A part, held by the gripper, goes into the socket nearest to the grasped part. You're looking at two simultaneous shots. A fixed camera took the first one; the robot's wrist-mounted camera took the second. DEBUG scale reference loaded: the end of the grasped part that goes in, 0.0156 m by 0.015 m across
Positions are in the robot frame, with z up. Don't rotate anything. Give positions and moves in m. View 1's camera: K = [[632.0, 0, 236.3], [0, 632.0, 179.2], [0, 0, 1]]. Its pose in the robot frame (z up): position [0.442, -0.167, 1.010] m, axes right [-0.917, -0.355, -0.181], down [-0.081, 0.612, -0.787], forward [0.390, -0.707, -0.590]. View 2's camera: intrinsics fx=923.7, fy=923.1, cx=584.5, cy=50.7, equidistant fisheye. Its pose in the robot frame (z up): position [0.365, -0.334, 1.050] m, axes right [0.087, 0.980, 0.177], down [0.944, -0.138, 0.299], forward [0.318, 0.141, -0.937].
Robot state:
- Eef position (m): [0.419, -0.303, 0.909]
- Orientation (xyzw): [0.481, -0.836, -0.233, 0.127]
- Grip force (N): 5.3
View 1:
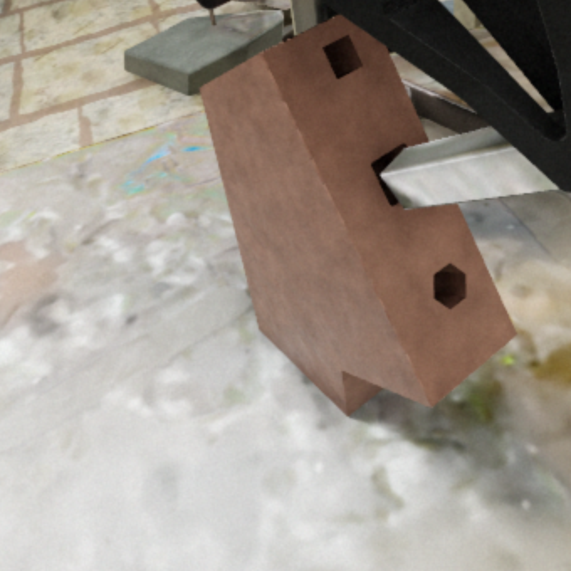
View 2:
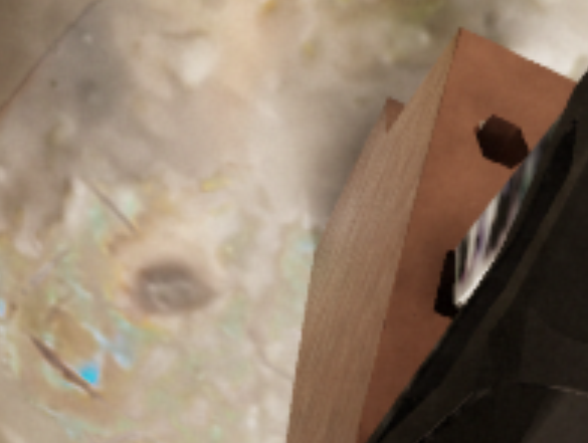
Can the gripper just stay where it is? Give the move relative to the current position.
[0.000, 0.000, 0.000]

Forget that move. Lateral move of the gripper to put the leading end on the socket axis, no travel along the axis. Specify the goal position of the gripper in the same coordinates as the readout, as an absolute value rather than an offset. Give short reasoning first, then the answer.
Now at [0.419, -0.303, 0.909]
Move by [0.000, -0.001, 0.001]
x: 0.419 + 0.000 = 0.419
y: -0.303 - 0.001 = -0.304
z: 0.909 + 0.001 = 0.910
Answer: [0.419, -0.304, 0.910]
